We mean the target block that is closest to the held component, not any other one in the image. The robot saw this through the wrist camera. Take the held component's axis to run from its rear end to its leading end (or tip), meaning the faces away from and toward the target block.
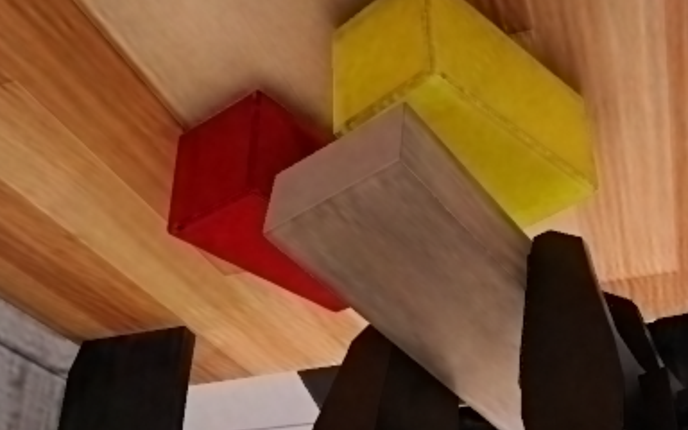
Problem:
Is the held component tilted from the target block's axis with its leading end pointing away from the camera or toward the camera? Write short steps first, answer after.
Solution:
If it were straight, the held component would be seen about 63° from end-on
It's seen about 49° from end-on
Its rear end leans 63 - 49 = 14° toward the camera, so its leading end points away from the camera
Answer: Away
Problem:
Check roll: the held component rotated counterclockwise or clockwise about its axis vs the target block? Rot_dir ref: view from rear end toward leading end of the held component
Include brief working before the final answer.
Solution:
Across its leading end, its midline runs from x=426, y=309 to x=547, y=256
Matched to the target block, that would run from x=431, y=312 to x=542, y=251
So it's rolled about 6° clockwise
Answer: Clockwise
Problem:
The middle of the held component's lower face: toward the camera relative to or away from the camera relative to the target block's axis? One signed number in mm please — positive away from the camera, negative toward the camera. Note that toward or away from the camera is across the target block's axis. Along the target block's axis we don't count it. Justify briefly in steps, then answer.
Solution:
Leading end at x=484, y=283, target block at x=475, y=168
Gap along the axis ≈ 30.4 mm
Pushed straight on, it lands at x=474, y=157
Its miss has a component of 10.7 px toward the camera
Scale that way ≈ 2.68 px/mm
Offset = 10.7 / 2.68 = 4.0 mm
Answer: -4.0
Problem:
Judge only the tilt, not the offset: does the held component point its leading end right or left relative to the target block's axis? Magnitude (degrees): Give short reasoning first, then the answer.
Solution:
Leading end at x=484, y=283
10 mm back along its center line: x=485, y=323
If it were straight, that would be at x=488, y=330
The difference has a component of 2.4 px left
At about 5.29 px/mm, that's 2.4 / 5.29 = 0.5 mm
Its rear end leans asin(0.5 / 10) = 3° that way, so its leading end points right
Answer: Right, 3°
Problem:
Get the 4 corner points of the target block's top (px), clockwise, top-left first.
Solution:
x=329, y=137, x=431, y=71, x=603, y=195, x=507, y=239
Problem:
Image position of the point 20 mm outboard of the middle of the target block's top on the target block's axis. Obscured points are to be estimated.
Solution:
x=481, y=247
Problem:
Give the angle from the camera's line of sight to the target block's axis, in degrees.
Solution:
55°
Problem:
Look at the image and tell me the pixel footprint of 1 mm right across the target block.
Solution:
4.6
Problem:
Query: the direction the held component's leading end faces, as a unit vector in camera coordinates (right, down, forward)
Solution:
[0.02, -0.72, 0.69]
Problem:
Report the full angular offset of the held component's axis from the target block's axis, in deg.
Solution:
14°
